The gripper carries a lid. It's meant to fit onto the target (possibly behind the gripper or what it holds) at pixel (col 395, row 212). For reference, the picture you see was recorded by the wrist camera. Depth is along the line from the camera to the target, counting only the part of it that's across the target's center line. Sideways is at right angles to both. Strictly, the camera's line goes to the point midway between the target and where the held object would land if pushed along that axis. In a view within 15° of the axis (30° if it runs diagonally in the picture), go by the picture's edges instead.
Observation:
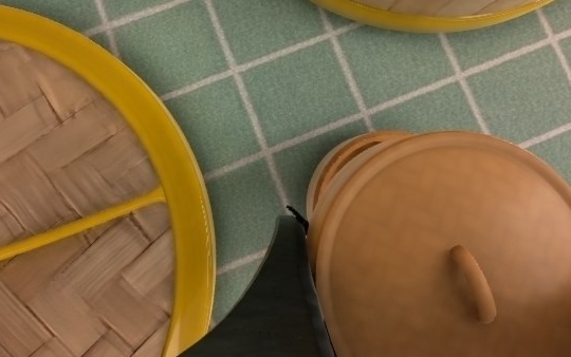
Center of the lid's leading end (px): [429, 259]
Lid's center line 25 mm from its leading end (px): [480, 289]
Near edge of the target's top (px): [323, 180]
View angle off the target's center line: 19°
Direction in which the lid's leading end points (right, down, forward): [0.00, 0.12, 0.99]
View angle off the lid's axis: 23°
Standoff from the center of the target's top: 56.4 mm
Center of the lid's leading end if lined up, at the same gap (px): [469, 238]
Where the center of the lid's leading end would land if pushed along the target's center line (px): [369, 226]

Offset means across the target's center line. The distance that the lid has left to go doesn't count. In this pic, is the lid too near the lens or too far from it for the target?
Too near

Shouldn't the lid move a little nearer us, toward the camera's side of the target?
No

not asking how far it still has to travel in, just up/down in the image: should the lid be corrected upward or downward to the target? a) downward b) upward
b

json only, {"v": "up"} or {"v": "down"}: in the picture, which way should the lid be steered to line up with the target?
{"v": "up"}

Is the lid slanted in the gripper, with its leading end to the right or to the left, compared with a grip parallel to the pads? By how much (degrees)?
0°

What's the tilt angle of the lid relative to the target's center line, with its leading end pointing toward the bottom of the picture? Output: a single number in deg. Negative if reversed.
-1
